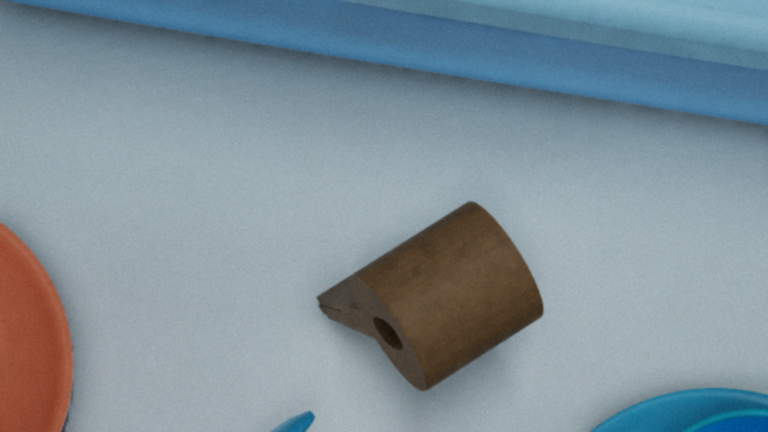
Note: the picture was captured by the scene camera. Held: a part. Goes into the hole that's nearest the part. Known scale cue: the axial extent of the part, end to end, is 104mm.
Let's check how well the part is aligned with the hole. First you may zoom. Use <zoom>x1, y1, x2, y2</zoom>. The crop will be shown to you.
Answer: <zoom>250, 172, 510, 432</zoom>
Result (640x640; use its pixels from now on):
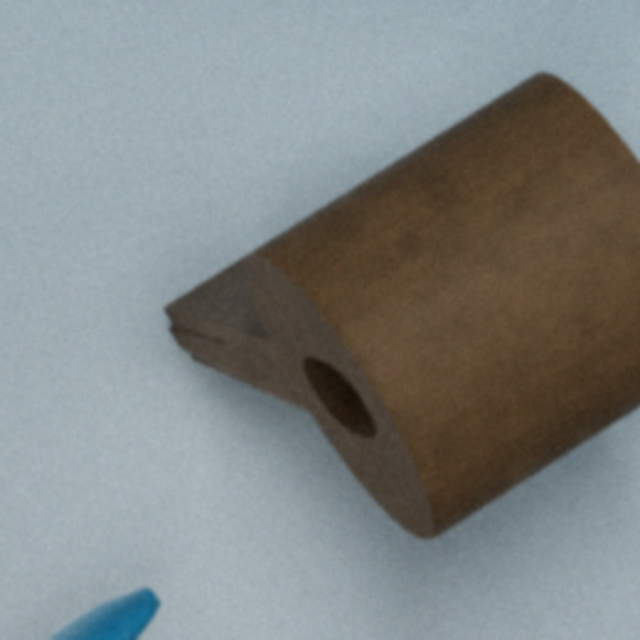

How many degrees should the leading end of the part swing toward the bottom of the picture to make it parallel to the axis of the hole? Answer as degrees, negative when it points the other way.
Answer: 3

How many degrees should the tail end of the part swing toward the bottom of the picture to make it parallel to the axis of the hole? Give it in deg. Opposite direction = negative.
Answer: -3

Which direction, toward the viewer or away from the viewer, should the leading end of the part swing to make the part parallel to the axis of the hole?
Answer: toward

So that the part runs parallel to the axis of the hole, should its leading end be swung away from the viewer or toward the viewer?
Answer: toward

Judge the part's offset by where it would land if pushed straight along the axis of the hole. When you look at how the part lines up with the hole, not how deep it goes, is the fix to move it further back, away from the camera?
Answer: Yes

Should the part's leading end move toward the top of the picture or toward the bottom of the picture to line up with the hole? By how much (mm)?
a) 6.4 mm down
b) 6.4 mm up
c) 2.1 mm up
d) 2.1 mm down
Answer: b

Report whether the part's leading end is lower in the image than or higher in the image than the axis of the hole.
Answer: lower
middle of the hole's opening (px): (339, 397)
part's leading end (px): (152, 596)
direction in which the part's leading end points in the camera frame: [0.79, -0.54, 0.29]
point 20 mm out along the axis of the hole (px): (164, 508)
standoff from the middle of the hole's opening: 26.4 mm
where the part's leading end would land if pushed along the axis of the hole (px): (385, 448)
